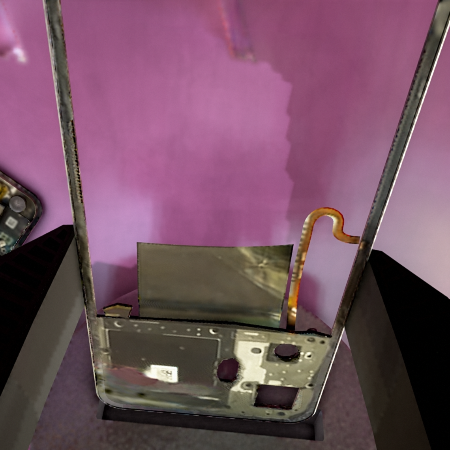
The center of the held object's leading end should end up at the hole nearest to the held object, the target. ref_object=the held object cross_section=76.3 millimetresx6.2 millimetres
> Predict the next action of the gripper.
Swing the held object's tail end 7° to the near side, pivoting on its leading end. Shift the held object 2 mm right. Then push it straight in.
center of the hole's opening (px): (210, 414)
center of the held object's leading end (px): (204, 409)
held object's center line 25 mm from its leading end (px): (208, 367)
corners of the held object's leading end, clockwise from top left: (112, 394), (298, 410), (299, 425), (109, 408)
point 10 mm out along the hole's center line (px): (212, 402)
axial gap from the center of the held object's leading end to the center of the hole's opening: 3 mm
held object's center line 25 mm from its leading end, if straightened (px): (209, 376)
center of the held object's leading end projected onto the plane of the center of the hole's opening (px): (204, 412)
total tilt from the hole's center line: 7°
